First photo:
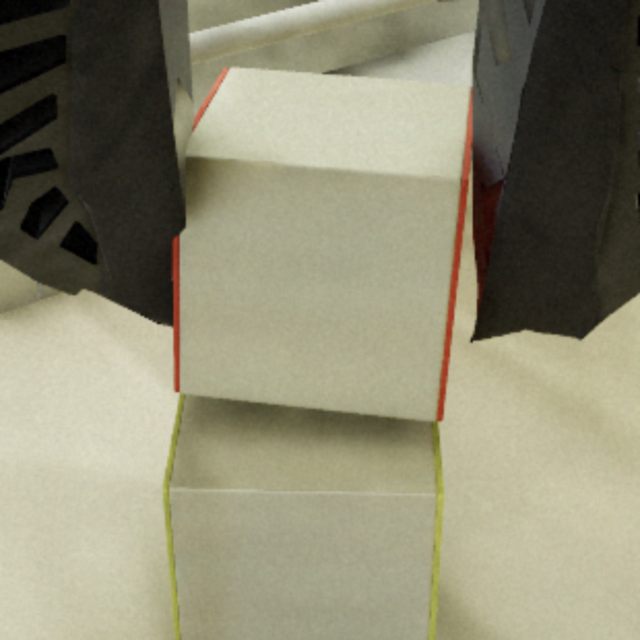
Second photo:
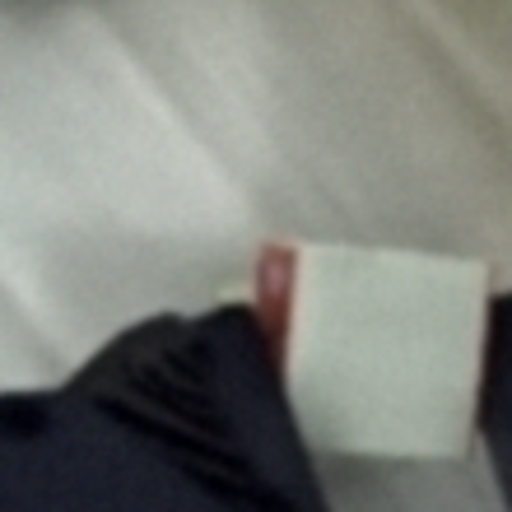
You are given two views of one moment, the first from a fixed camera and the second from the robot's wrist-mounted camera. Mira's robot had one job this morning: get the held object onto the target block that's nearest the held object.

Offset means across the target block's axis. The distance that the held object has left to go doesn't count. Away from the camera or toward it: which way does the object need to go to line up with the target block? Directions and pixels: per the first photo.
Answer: toward

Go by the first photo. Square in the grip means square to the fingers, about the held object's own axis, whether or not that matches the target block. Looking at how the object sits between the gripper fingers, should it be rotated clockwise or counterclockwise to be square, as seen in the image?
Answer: Counterclockwise

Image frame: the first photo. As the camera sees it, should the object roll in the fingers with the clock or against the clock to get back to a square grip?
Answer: against the clock

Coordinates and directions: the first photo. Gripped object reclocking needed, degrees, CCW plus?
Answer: +6°

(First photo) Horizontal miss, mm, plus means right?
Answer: 1.9 mm

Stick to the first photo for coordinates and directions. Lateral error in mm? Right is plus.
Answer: 1.9 mm

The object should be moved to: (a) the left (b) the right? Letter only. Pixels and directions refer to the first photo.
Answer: a

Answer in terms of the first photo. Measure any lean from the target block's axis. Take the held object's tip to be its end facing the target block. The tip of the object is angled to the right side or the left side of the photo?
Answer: It is angled to the left side.

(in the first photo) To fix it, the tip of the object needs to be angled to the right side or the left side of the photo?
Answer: It needs to be angled to the right side.

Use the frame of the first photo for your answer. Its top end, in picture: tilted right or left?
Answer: right

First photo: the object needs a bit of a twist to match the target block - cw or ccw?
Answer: ccw

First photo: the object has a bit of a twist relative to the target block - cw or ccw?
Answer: cw

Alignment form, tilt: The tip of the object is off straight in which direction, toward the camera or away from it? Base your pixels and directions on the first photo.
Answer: The tip is off straight by 4° toward the camera.

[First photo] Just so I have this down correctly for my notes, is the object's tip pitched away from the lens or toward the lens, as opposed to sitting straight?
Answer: Toward
